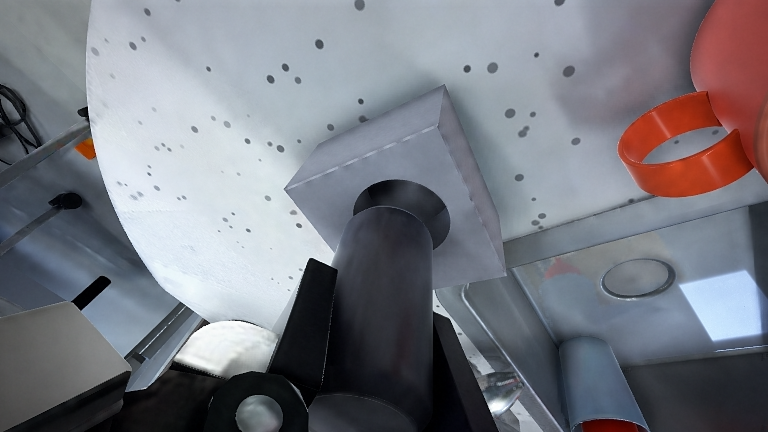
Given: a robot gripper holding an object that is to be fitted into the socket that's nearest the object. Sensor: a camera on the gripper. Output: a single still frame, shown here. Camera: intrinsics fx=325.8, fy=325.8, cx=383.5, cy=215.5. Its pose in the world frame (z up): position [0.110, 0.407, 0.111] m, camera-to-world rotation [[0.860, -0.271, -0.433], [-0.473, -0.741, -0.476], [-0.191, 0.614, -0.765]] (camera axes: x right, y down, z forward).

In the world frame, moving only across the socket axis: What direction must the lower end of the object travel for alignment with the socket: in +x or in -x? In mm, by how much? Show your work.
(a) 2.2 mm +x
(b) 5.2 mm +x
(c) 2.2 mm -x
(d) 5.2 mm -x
Move right ≈ 2.6 mm, along [0.78, -0.62, 0.00]
Move away from the camera ≈ -5.1 mm, along [-0.62, -0.78, 0.00]
x: 2.6 × 0.78 + -5.1 × -0.62 = 5.2 mm
=> b
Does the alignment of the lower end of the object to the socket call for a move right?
yes
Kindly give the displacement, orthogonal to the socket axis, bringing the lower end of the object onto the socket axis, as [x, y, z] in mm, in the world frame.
[5.2, 2.4, 0.0]
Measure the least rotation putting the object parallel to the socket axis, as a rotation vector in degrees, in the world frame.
[1, -5, 0]
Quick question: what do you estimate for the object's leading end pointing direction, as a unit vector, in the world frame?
[-0.09, -0.02, -1.00]
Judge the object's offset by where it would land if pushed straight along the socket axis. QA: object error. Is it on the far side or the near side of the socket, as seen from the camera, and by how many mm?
Far side, 5.1 mm
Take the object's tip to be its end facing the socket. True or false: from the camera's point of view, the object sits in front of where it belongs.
False
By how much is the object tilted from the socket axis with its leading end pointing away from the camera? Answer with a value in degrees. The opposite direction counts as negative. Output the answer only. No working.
4
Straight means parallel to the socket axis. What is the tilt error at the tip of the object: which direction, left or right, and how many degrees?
Left, 3°
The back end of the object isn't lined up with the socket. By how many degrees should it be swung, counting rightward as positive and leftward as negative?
-3°
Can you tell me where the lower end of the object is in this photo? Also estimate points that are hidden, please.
(388, 236)
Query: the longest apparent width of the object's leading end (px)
79 px
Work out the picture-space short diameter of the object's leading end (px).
61 px
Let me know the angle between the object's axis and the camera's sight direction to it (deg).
39°
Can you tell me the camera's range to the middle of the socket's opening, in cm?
10.2 cm
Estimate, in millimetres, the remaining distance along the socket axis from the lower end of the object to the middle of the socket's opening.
2.8 mm
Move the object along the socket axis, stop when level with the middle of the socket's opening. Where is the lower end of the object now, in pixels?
(389, 230)
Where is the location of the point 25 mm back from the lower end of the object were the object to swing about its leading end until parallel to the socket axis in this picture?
(370, 301)
